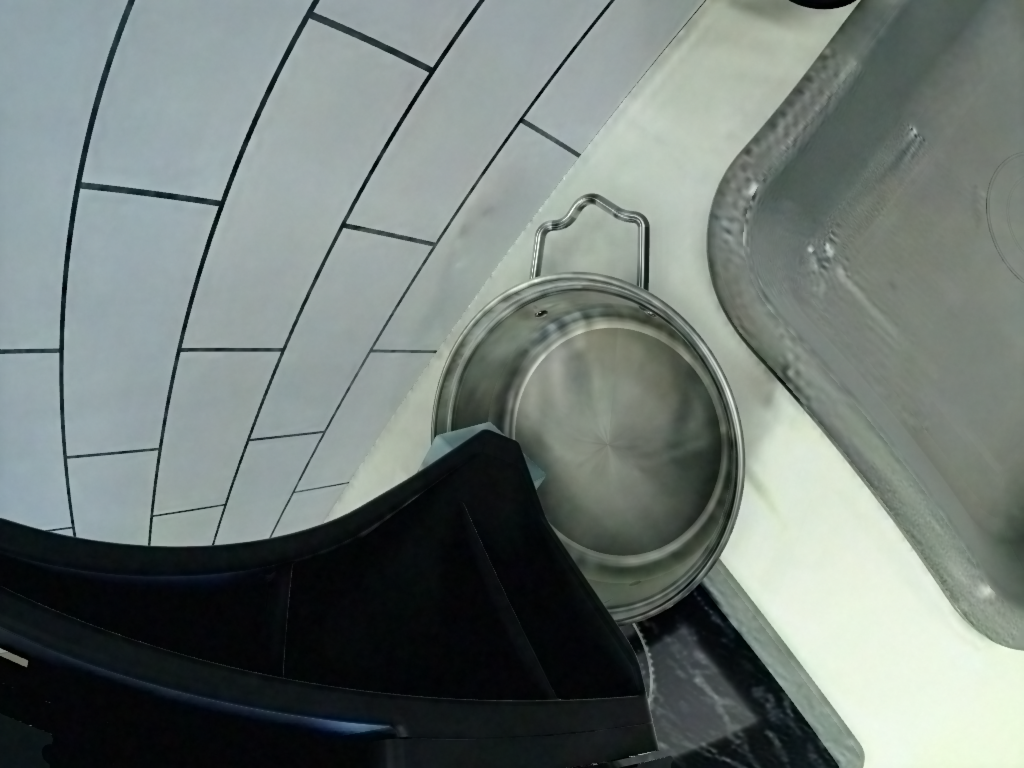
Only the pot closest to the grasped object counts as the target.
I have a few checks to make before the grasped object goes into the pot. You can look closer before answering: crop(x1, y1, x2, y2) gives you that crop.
crop(230, 218, 780, 768)
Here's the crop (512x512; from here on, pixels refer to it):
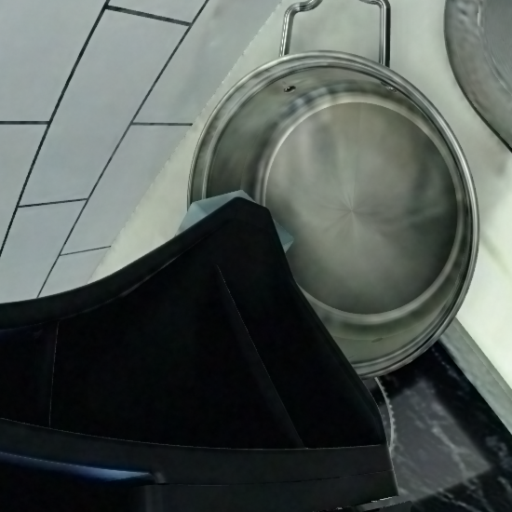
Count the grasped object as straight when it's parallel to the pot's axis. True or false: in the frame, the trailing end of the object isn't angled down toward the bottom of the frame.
False
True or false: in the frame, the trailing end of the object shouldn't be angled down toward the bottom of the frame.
True
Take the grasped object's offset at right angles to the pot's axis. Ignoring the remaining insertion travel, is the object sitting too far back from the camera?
Yes.
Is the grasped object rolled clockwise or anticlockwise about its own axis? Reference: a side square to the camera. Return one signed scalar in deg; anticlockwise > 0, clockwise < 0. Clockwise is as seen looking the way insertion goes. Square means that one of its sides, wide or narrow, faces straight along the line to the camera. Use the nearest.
27.5
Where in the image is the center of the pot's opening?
[306, 223]
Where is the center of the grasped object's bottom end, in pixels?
[250, 240]
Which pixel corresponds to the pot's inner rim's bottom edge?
[349, 376]
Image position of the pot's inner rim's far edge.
[197, 254]
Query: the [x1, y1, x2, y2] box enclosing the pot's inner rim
[191, 56, 469, 375]
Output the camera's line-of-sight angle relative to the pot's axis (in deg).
33.9°
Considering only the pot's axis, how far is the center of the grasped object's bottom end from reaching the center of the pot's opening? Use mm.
2.3 mm
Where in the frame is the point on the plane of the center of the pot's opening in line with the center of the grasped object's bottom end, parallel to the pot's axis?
[254, 239]
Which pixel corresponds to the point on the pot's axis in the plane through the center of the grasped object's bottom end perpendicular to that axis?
[301, 224]
